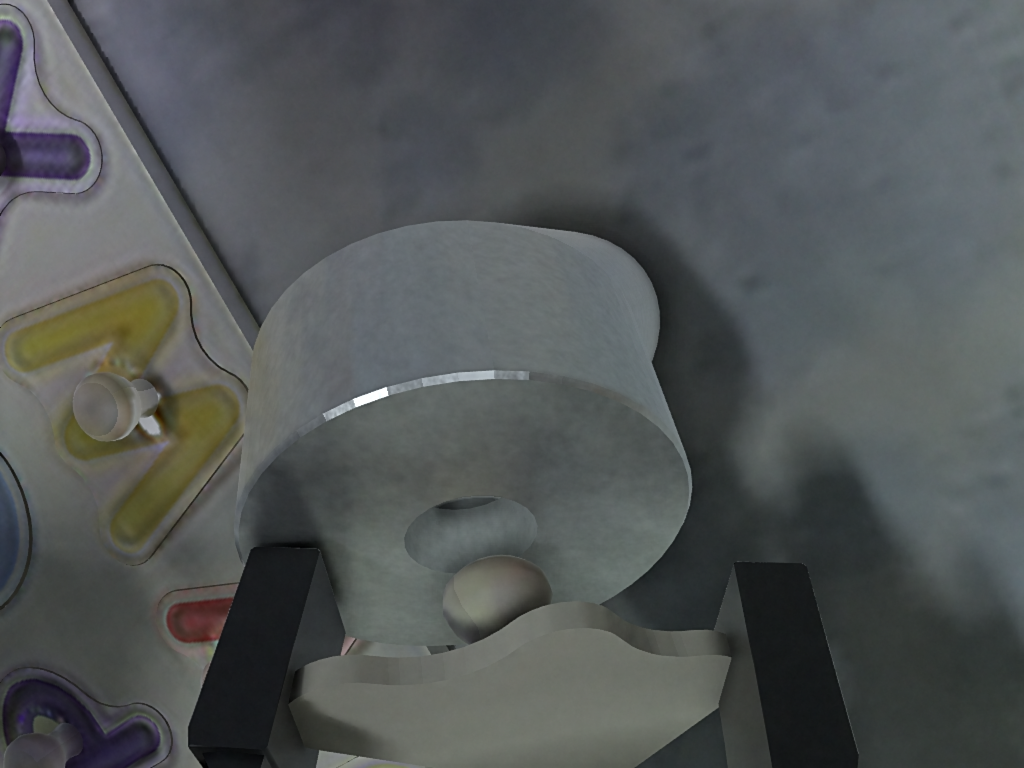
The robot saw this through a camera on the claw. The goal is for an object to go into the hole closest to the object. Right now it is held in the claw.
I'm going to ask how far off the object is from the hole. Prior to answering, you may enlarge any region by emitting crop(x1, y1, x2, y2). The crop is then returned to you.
crop(310, 388, 690, 768)
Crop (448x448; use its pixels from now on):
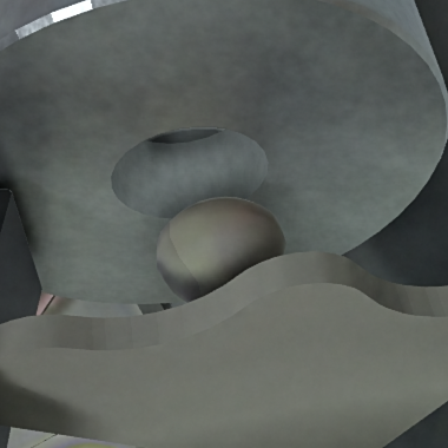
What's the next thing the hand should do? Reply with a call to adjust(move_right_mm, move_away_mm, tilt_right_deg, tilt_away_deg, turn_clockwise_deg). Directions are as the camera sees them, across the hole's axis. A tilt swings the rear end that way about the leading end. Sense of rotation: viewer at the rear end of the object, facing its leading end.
adjust(-1.8, -5.7, -1, 5, 0)
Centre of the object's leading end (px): [215, 220]
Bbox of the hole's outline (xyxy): [111, 126, 268, 218]
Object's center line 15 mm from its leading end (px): [240, 360]
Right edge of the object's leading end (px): [268, 210]
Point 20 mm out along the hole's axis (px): [216, 379]
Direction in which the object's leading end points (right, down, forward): [-0.16, -0.65, 0.75]
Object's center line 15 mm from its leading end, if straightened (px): [237, 367]
